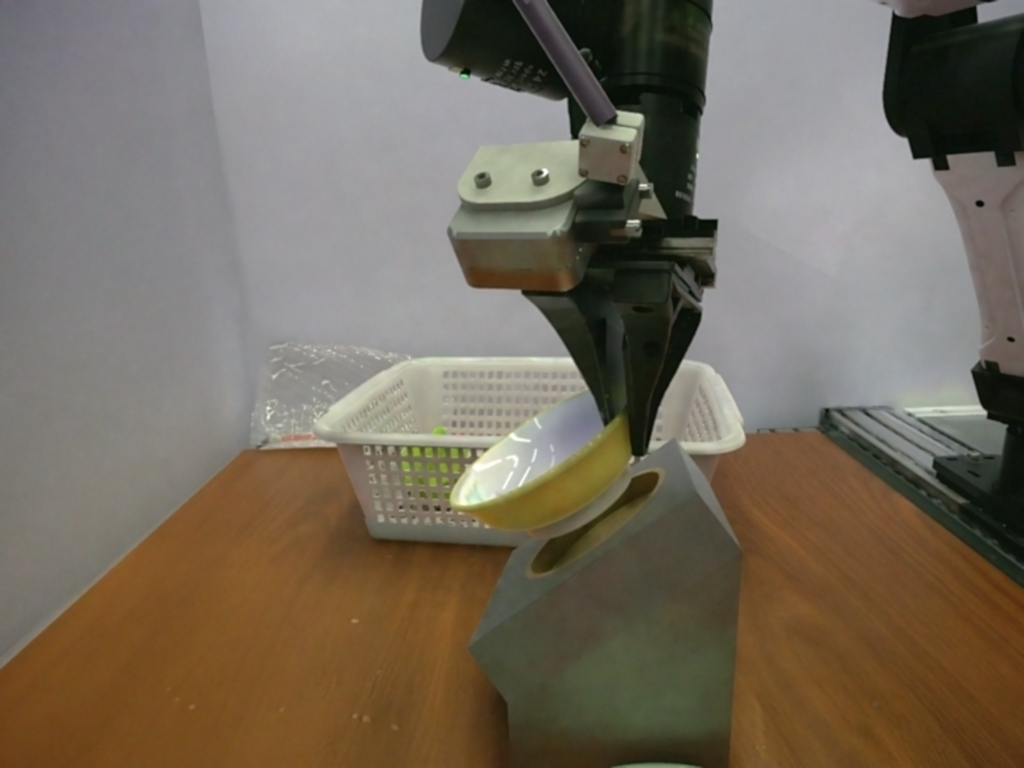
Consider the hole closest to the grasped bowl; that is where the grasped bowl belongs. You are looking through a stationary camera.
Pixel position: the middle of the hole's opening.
[593, 520]
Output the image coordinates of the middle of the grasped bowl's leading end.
[579, 500]
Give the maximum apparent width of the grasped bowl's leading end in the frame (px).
121
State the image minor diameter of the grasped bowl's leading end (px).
44
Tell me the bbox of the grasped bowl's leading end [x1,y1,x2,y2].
[528, 463, 632, 540]
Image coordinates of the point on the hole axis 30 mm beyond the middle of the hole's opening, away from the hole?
[561, 477]
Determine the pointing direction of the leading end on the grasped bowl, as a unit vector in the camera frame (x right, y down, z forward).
[0.54, 0.83, 0.16]
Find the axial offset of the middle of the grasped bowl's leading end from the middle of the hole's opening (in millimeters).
13.1
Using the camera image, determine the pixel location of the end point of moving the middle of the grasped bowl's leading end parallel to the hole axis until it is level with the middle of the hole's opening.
[593, 518]
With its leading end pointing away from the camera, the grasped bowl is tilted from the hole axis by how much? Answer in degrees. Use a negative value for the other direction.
+10
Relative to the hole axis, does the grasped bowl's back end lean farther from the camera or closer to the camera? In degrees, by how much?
10° closer
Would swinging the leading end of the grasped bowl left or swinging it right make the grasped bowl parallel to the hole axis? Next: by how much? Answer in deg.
4° right
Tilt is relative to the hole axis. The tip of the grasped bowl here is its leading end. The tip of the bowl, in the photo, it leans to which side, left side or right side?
left
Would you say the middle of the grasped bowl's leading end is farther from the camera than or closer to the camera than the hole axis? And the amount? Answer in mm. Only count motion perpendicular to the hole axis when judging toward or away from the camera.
Hard to tell from this view: probably between 0.0 mm and 10.0 mm farther. A closer look or another angle would help.
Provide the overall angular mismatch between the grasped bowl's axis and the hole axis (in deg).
11
